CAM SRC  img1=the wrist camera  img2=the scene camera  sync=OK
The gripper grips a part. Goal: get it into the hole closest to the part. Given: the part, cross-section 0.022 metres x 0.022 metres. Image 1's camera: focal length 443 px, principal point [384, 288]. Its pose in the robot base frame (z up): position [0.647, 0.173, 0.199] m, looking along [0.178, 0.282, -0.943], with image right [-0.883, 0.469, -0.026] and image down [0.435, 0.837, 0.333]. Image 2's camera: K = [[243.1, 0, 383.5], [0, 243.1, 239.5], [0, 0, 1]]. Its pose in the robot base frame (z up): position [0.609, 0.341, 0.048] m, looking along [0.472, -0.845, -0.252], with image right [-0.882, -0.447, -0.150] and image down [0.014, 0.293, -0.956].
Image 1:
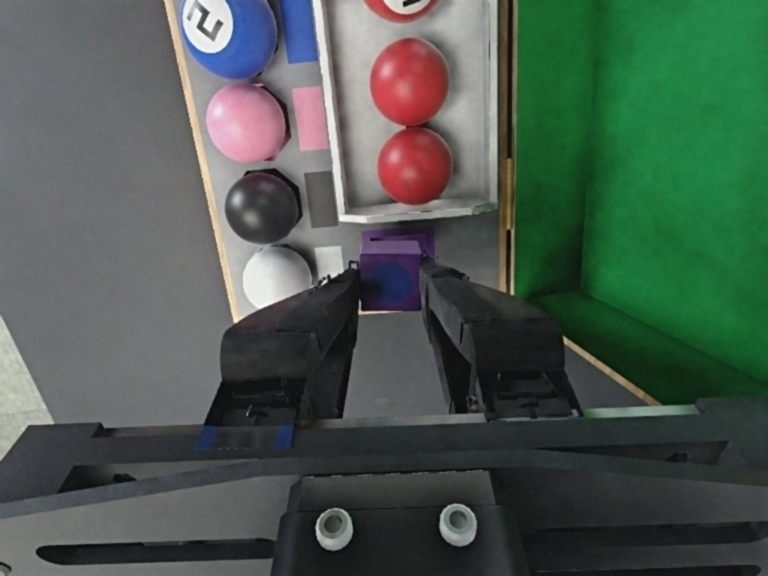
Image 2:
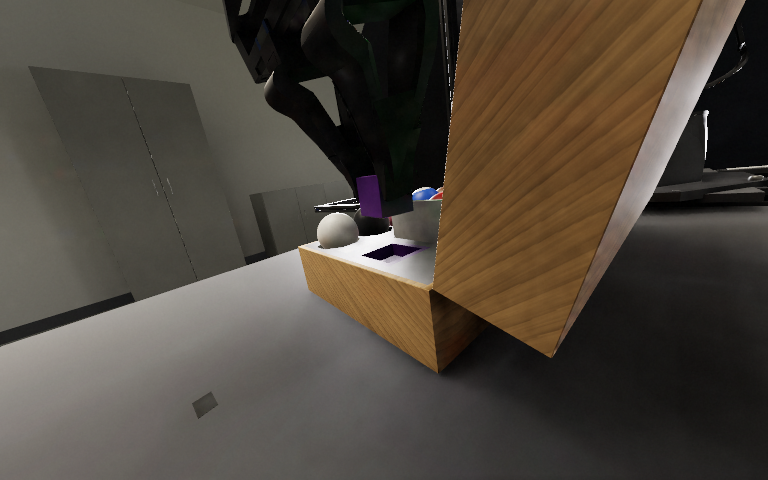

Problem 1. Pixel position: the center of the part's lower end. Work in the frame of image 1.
[390, 267]

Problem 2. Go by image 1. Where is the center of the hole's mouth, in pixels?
[399, 262]

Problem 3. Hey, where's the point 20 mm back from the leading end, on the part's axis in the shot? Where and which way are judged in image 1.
[390, 281]

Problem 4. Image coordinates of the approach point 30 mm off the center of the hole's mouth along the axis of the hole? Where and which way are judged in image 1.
[400, 284]

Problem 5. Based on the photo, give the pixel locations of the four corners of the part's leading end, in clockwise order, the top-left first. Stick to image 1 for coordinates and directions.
[362, 240], [417, 240], [417, 292], [363, 292]

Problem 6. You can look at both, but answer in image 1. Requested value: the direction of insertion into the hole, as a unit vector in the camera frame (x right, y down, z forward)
[0.03, -0.33, 0.94]

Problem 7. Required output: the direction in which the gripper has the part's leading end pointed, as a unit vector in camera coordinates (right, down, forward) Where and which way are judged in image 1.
[0.01, -0.31, 0.95]

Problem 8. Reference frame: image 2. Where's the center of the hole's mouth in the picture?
[390, 252]

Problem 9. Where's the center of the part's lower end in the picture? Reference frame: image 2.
[387, 213]

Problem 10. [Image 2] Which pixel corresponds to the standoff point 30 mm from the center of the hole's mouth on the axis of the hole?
[382, 199]

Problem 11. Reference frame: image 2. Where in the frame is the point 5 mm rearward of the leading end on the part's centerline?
[386, 205]

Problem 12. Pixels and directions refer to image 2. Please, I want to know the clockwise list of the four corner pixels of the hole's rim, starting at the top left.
[360, 255], [392, 243], [422, 248], [388, 263]

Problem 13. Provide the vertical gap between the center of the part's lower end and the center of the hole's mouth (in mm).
21 mm

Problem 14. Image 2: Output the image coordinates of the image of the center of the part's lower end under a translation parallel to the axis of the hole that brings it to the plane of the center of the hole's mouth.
[392, 248]

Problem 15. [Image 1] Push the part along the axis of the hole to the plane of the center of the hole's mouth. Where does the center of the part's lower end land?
[390, 253]

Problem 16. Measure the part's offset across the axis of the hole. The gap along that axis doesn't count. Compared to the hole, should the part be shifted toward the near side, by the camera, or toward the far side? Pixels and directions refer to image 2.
Toward the near side, 6 mm.

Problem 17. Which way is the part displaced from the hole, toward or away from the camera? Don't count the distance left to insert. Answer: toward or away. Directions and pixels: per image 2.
away

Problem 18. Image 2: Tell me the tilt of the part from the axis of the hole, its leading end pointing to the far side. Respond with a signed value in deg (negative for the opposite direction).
0

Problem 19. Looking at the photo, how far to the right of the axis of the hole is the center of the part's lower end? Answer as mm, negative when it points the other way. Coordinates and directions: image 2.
1

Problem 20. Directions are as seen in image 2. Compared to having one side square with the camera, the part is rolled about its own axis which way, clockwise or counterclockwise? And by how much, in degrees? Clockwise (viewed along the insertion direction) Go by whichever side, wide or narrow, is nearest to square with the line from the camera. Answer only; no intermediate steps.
Counterclockwise, 36°

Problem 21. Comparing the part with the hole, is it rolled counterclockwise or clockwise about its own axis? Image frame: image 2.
Clockwise

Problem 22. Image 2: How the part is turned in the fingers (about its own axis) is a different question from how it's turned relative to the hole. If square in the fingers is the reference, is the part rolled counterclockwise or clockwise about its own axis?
Clockwise

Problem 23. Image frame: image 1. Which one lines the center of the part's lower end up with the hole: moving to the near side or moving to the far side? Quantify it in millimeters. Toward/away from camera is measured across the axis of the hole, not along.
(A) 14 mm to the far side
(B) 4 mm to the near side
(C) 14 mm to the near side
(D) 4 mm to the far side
D

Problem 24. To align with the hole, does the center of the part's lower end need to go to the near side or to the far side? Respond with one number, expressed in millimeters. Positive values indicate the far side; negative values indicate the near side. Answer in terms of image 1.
4
